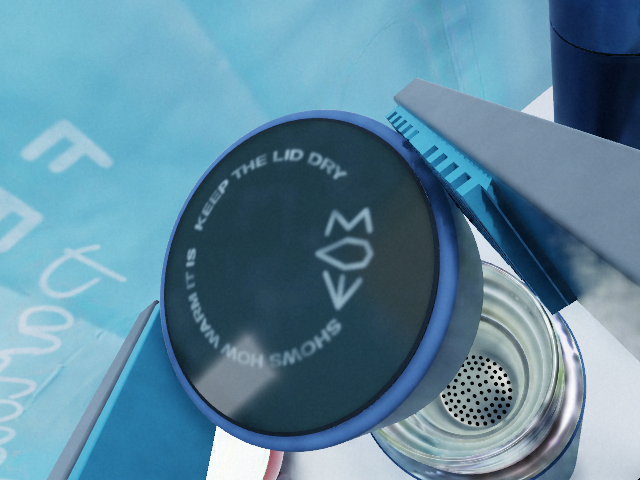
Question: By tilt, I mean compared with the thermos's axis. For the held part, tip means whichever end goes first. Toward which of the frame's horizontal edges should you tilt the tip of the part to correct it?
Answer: Toward the bottom edge
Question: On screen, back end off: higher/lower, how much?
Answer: Lower, 14°
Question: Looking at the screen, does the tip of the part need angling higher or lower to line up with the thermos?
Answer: Lower
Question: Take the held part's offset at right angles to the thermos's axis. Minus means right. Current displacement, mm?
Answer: 16 mm
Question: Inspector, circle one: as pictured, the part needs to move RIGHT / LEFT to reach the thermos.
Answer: Right
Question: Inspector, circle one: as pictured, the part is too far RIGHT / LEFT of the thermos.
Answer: Left
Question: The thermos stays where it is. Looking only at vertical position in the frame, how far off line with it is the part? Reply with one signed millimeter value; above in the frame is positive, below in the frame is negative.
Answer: +11 mm
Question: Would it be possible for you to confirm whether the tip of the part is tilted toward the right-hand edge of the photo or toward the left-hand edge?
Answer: It is tilted toward the right-hand edge.
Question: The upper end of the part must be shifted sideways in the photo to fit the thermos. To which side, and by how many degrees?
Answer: Right, 3°
